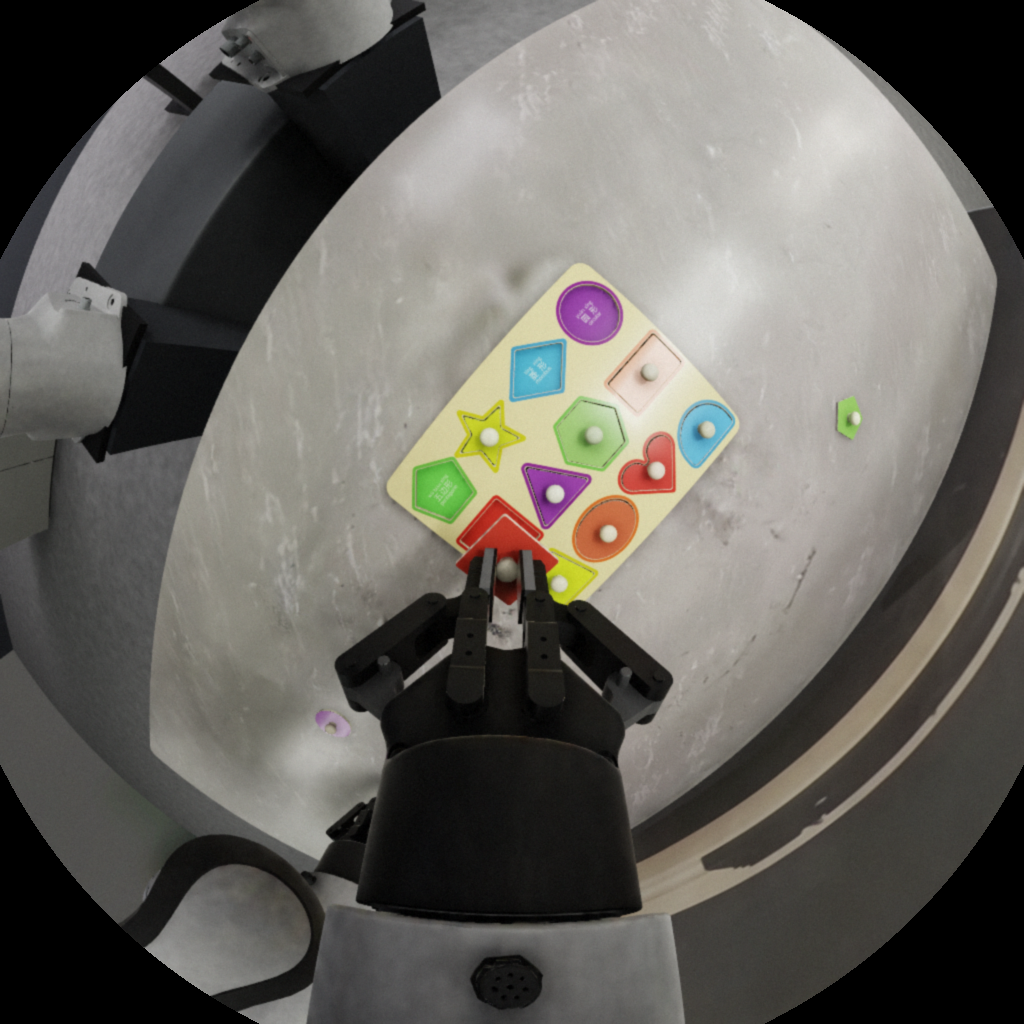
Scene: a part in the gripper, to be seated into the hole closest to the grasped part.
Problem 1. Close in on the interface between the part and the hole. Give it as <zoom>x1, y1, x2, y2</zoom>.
<zoom>410, 410, 620, 620</zoom>
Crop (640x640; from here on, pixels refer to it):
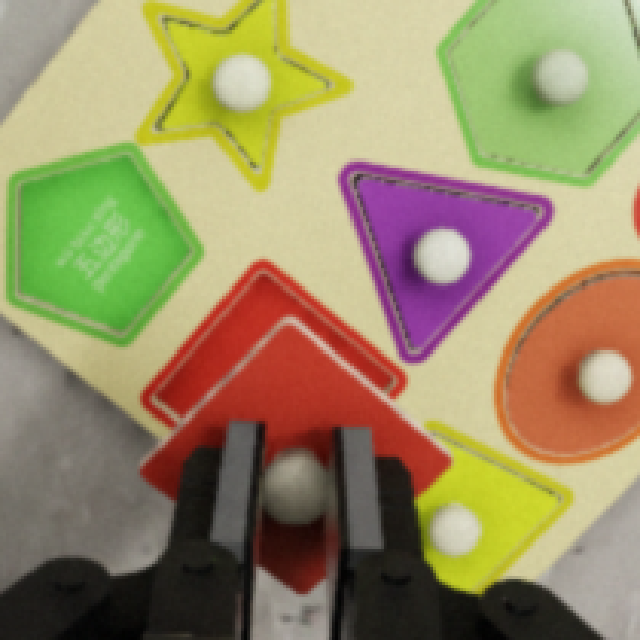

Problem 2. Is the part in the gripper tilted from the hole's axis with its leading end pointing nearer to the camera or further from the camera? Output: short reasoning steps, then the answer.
Leading end at [295, 459]
10 mm back along its center line: [295, 487]
If it were straight, that would be at [296, 481]
The difference has a component of 6.3 px further from the camera
At about 5.09 px/mm, that's 6.3 / 5.09 = 1.2 mm
Its tail end leans asin(1.2 / 10) = 7° that way, so its leading end points nearer to the camera
Answer: nearer

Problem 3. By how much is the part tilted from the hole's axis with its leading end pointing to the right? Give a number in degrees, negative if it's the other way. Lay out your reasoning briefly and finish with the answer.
Leading end at [295, 459]
10 mm back along its center line: [295, 487]
If it were straight, that would be at [296, 481]
The difference has a component of 0.5 px to the left
At about 5.59 px/mm, that's 0.5 / 5.59 = 0.1 mm
Its tail end leans asin(0.1 / 10) = 1° that way, so its leading end points to the right
Answer: 1

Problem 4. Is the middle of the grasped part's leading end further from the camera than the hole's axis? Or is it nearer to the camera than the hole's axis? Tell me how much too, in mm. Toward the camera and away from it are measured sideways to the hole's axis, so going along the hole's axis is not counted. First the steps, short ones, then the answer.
Leading end at [295, 459], hole at [273, 390]
Gap along the axis ≈ 71.3 mm
Pushed straight in, it lands at [295, 346]
Its miss has a component of 44.9 px nearer to the camera
Scale that way ≈ 3.88 px/mm
Offset = 44.9 / 3.88 = 11.6 mm
Answer: nearer, 11.6 mm

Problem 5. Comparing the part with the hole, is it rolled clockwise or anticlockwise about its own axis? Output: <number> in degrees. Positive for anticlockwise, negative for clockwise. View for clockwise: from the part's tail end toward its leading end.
-2

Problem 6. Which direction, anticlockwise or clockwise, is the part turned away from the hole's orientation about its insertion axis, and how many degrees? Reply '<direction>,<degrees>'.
clockwise,2

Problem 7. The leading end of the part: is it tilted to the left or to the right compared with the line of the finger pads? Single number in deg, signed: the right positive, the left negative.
0
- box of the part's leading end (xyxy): [137, 312, 455, 589]
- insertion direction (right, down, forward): [-0.01, -0.27, 0.96]
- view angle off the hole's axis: 19°
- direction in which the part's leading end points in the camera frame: [0.00, -0.39, 0.92]
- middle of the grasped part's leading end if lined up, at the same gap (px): [267, 515]
